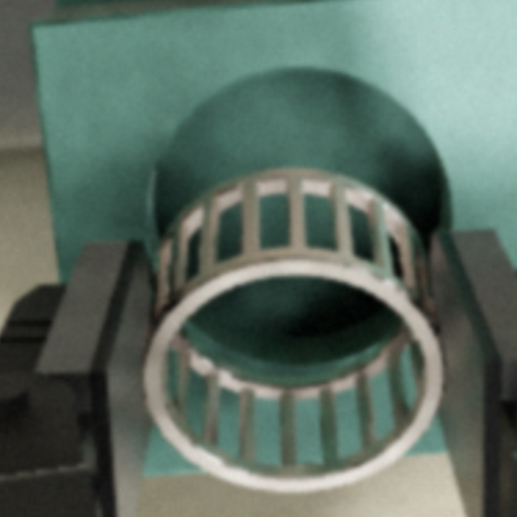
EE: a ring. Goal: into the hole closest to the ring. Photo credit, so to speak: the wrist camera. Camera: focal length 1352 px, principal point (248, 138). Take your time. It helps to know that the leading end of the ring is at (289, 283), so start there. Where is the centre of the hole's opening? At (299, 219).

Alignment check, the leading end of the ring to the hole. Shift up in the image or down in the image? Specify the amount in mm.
Up, 6.2 mm

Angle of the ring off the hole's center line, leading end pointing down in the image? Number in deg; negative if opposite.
-20.0

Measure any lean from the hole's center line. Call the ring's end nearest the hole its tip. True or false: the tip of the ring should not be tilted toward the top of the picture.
True
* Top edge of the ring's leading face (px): (291, 166)
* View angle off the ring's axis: 36.6°
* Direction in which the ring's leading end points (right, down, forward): [0.00, -0.51, 0.86]

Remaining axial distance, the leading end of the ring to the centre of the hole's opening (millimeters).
Unclear from nearly end-on: roughly 0 to 14 mm. A look from the side would help.
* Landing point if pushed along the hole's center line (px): (288, 267)
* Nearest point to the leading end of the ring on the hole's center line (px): (300, 233)
